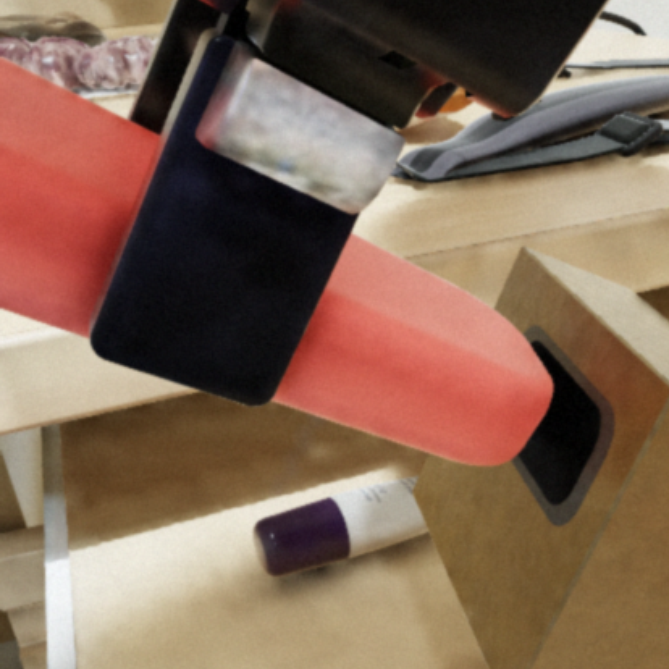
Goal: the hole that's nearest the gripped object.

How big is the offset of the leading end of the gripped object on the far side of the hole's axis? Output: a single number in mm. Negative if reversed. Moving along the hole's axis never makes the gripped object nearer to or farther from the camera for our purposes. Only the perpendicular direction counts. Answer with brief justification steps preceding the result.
Leading end at (522, 397), hole at (543, 416)
Gap along the axis ≈ 6.7 mm
Pushed straight in, it lands at (557, 408)
Its miss has a component of 10.6 px towards the camera
Scale that way ≈ 2.71 px/mm
Offset = 10.6 / 2.71 = 3.9 mm
Answer: -3.9
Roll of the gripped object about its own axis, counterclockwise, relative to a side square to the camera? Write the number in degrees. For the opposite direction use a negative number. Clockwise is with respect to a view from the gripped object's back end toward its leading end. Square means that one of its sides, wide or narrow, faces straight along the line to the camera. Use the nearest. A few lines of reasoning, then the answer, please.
Across its leading end, its midline runs from (500, 431) to (546, 361)
Square to the camera, that would run from (505, 437) to (539, 356)
So it's rolled about 20° clockwise
Answer: -20
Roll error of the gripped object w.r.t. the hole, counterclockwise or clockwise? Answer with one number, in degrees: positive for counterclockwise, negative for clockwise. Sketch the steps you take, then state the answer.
Across its leading end, its midline runs from (500, 431) to (546, 361)
Matched to the hole, that would run from (501, 433) to (544, 359)
So it's rolled about 6° clockwise
Answer: -6
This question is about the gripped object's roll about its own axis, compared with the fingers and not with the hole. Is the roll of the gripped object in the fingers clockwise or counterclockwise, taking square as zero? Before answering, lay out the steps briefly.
Across its leading end, its midline runs from (500, 431) to (546, 361)
Square in the fingers, that would run from (501, 433) to (544, 359)
So it's rolled about 5° clockwise
Answer: clockwise
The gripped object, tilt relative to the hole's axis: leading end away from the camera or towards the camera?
away
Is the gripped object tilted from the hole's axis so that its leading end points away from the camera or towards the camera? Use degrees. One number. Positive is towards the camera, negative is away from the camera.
-5
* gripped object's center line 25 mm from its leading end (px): (390, 341)
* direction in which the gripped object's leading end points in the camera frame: [0.80, 0.30, 0.52]
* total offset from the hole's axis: 4.4 mm
